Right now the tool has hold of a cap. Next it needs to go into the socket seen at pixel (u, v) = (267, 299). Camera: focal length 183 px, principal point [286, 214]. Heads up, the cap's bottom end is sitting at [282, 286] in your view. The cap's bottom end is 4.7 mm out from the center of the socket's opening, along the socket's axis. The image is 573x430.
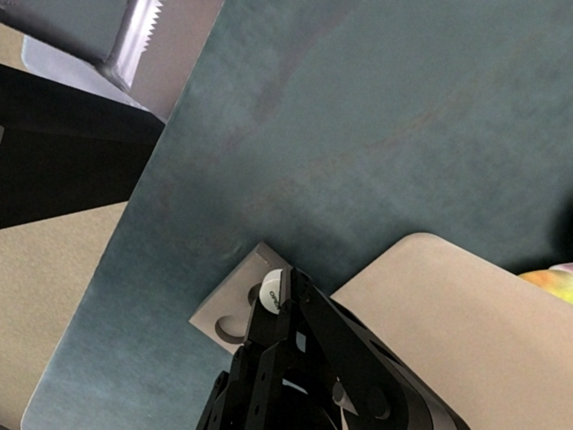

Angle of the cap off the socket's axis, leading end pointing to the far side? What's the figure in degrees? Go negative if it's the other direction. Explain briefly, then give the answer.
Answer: Leading end at [282, 286]
10 mm back along its center line: [280, 294]
If it were straight, that would be at [280, 294]
The difference has a component of 0.0 px to the near side
At about 1.08 px/mm, that's 0.0 / 1.08 = 0.0 mm
Its rear end leans asin(0.0 / 10) = 0° that way
=> 0
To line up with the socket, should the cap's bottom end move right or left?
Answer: left
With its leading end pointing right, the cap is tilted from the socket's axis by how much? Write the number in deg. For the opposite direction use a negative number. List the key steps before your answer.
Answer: Leading end at [282, 286]
10 mm back along its center line: [280, 294]
If it were straight, that would be at [280, 294]
The difference has a component of 0.3 px left
At about 1.3 px/mm, that's 0.3 / 1.3 = 0.2 mm
Its rear end leans asin(0.2 / 10) = 1° that way, so its leading end points right
=> 1
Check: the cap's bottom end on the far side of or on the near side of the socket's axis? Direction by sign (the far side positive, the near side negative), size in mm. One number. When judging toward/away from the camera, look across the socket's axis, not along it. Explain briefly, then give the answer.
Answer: Leading end at [282, 286], socket at [267, 299]
Gap along the axis ≈ 4.7 mm
Pushed straight in, it lands at [282, 282]
Its miss has a component of 20.0 px to the near side
Scale that way ≈ 0.96 px/mm
Offset = 20.0 / 0.96 = 20.8 mm
=> -20.8
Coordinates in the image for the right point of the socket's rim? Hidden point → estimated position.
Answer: [286, 304]
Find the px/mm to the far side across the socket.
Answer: 0.9
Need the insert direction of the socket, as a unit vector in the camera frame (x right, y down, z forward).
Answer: [0.09, -0.28, 0.96]
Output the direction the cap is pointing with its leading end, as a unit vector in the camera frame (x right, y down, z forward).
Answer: [0.11, -0.27, 0.96]
